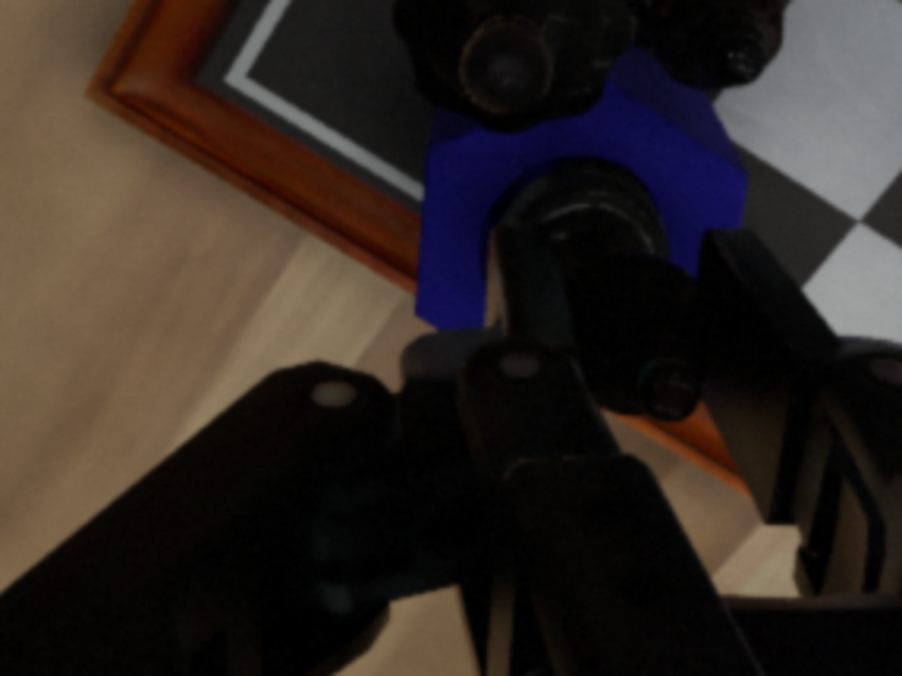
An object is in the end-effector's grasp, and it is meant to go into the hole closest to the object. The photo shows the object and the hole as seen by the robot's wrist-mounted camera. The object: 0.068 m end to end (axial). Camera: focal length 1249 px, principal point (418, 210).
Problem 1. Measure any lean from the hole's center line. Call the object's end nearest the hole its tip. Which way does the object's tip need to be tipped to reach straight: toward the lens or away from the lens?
Toward the lens, by 9°.
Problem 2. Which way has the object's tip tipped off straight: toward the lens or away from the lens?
Away from the lens, by 9°.
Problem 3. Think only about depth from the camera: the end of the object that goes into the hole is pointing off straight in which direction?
Away from the camera
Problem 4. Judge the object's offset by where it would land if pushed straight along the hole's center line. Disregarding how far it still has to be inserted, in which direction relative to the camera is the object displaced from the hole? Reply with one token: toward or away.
toward
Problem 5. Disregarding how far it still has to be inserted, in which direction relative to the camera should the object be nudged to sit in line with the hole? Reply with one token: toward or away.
away
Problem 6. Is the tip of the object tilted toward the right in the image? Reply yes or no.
no
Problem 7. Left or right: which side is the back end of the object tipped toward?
Right
